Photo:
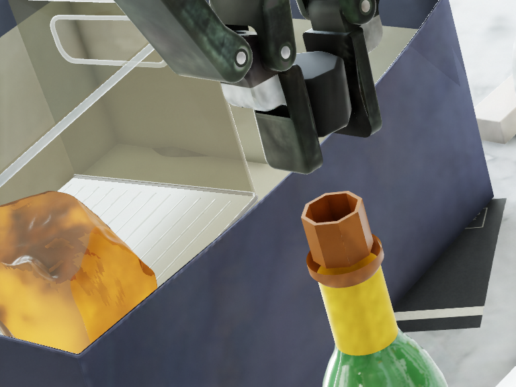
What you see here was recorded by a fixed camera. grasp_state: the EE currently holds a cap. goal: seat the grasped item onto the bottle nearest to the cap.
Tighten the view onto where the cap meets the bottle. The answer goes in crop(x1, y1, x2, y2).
crop(190, 10, 470, 290)
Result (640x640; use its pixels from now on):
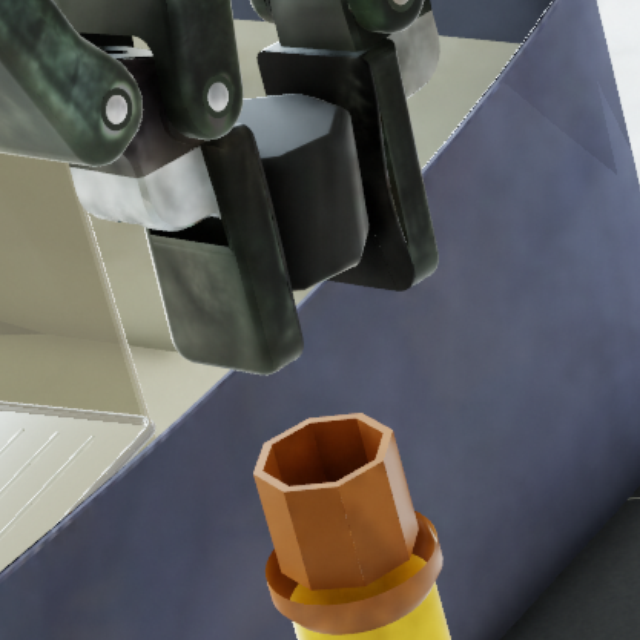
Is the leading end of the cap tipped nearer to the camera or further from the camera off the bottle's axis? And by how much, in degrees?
Nearer, 3°
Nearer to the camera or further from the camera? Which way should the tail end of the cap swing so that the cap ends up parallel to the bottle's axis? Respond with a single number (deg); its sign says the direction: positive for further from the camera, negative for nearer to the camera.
-3
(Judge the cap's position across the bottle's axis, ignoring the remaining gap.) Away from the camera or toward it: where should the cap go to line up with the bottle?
Toward it
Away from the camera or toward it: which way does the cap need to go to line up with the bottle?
toward
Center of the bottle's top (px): (322, 452)
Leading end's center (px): (283, 259)
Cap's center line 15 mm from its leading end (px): (266, 167)
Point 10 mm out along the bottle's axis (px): (307, 396)
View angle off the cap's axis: 65°
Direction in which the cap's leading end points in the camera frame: [0.18, 0.88, 0.45]
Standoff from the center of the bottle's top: 31.4 mm
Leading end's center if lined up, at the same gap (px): (273, 274)
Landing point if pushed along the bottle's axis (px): (331, 436)
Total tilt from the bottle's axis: 5°
